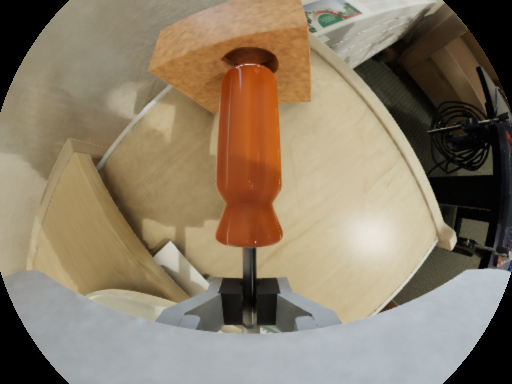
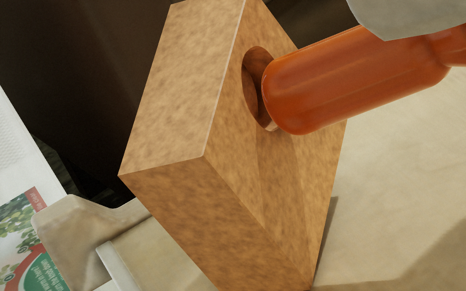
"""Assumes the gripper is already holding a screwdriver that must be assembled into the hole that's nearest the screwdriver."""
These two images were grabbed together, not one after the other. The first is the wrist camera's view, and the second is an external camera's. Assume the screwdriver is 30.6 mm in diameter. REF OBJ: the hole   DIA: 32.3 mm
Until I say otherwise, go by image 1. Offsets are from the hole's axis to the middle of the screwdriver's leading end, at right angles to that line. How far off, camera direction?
6.3 mm too far from the camera.
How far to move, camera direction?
6.3 mm toward the camera.
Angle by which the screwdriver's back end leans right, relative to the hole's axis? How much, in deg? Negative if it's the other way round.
-1
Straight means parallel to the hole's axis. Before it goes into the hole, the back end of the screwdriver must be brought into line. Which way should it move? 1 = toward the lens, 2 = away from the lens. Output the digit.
2
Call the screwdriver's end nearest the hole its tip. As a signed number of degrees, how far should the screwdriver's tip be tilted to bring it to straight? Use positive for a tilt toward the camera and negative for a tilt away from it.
+8°
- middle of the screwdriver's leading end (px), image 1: (249, 77)
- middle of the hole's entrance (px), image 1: (249, 65)
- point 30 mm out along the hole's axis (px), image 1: (249, 113)
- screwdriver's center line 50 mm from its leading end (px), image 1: (248, 160)
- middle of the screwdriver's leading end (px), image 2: (281, 100)
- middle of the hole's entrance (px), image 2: (264, 88)
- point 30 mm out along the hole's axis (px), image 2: (334, 71)
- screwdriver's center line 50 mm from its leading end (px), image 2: (392, 56)
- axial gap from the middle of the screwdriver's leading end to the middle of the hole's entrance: 4.2 mm
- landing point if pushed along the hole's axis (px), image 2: (271, 102)
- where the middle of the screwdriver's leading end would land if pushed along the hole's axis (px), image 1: (249, 71)
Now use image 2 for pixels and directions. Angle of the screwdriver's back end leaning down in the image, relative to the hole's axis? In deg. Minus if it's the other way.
-7
